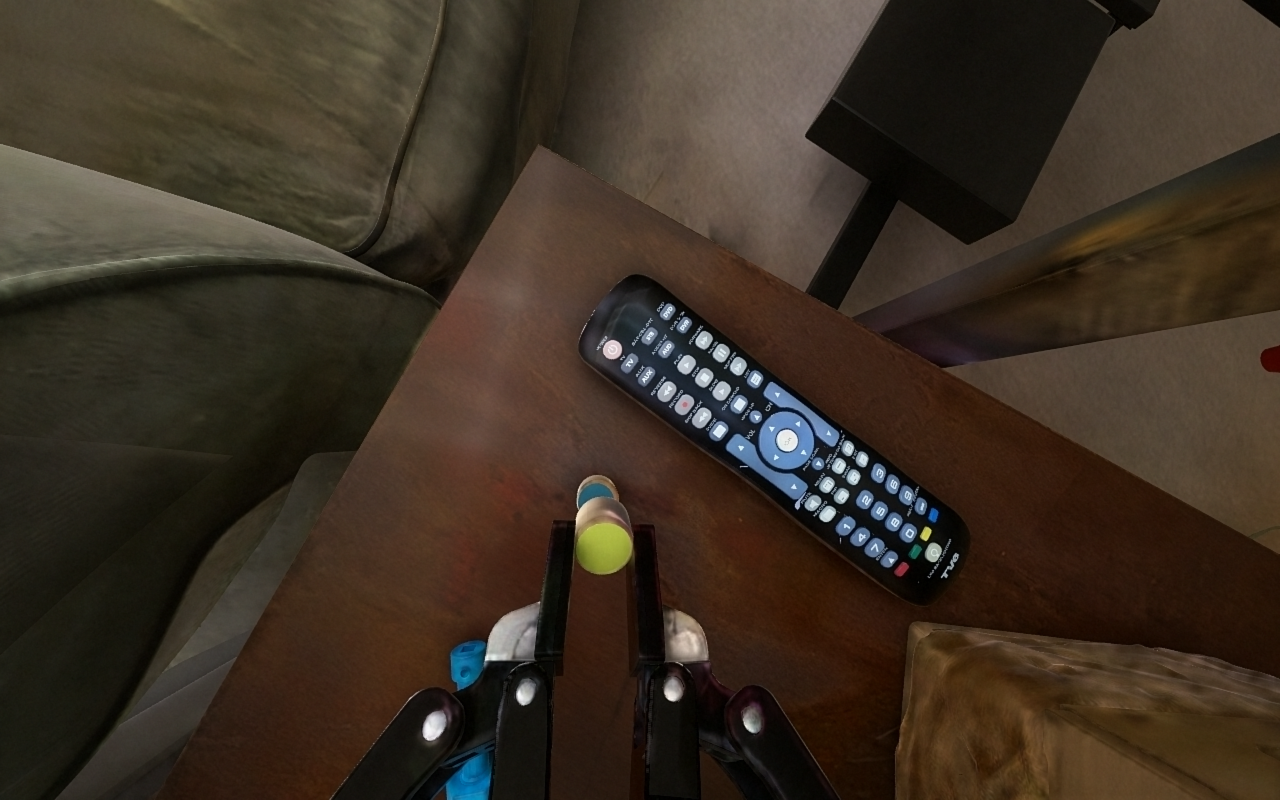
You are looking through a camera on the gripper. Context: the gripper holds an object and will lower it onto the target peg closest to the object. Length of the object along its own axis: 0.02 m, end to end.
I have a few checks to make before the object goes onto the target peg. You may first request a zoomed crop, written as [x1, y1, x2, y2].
[550, 440, 670, 560]
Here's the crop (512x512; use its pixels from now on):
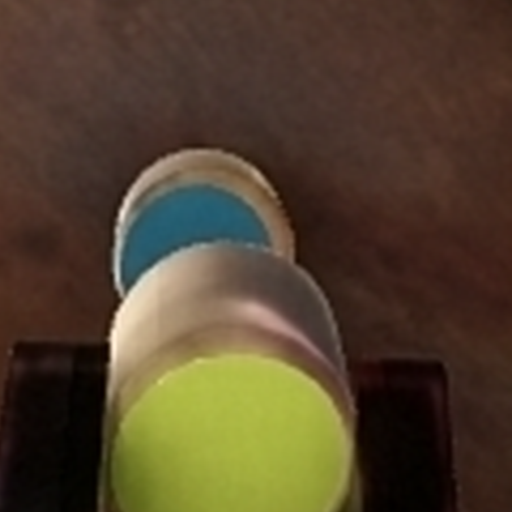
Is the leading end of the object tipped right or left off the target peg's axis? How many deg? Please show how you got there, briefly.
Leading end at (223, 347)
10 mm back along its center line: (227, 400)
If it were straight, that would be at (228, 375)
The difference has a component of 1.3 px left
At about 13.23 px/mm, that's 1.3 / 13.23 = 0.1 mm
Its tail end leans asin(0.1 / 10) = 1° that way, so its leading end points right
=> right, 1°
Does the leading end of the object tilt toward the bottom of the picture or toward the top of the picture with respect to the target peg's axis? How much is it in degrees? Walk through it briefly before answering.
Leading end at (223, 347)
10 mm back along its center line: (227, 400)
If it were straight, that would be at (228, 375)
The difference has a component of 25.6 px toward the bottom of the picture
At about 13.47 px/mm, that's 25.6 / 13.47 = 1.9 mm
Its tail end leans asin(1.9 / 10) = 11° that way, so its leading end points toward the top of the picture
=> up, 11°
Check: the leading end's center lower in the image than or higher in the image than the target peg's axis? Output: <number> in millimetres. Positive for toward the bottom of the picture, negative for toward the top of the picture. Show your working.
Leading end at (223, 347), target peg at (205, 259)
Gap along the axis ≈ 33.5 mm
Pushed straight on, it lands at (210, 275)
Its miss has a component of 17.0 px toward the bottom of the picture
Scale that way ≈ 10.15 px/mm
Offset = 17.0 / 10.15 = 1.7 mm
=> 1.7
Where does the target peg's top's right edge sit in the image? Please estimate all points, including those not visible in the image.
(295, 257)
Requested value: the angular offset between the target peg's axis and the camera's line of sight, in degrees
9°
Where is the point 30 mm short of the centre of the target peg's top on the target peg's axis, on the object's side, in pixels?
(215, 317)
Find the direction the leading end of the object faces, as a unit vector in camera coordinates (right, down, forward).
[-0.12, -0.11, 0.99]
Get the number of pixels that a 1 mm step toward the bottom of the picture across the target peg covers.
10.1
